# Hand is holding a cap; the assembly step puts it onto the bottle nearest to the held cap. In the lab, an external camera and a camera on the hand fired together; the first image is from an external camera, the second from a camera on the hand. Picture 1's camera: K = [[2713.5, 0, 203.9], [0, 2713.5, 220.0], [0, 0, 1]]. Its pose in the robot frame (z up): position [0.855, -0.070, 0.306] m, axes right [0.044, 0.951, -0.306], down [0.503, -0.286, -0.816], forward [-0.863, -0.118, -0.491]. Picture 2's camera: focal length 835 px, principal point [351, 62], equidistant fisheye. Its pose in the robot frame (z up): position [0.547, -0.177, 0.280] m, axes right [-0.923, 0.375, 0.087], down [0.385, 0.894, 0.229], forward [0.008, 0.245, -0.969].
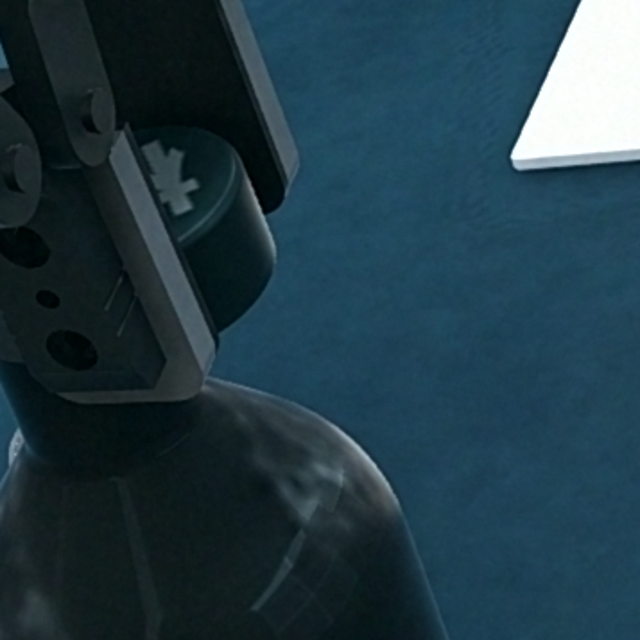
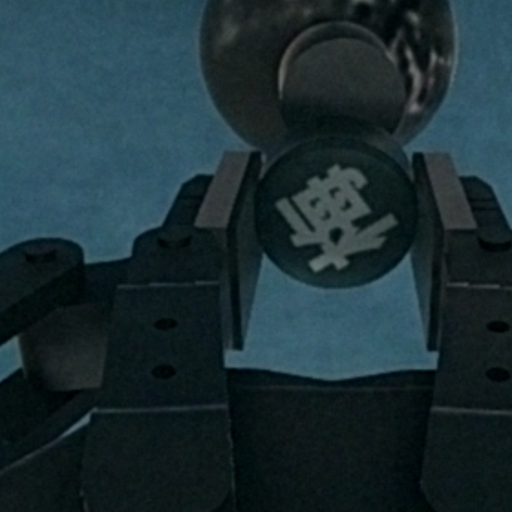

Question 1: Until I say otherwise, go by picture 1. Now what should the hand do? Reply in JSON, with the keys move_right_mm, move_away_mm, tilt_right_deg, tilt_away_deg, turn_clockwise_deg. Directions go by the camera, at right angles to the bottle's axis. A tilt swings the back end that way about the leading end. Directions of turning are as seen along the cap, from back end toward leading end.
{"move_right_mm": -13.1, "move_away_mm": 10.1, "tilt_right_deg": 2, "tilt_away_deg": 4, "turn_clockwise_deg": 0}
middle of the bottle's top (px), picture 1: [65, 306]
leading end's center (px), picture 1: [165, 285]
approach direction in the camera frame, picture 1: [0.31, 0.82, 0.49]
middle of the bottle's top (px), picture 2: [342, 100]
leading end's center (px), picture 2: [336, 187]
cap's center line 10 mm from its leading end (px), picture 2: [336, 208]
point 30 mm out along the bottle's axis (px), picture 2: [357, 152]
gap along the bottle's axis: 3.3 mm
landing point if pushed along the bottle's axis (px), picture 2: [335, 181]
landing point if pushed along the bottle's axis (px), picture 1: [173, 305]
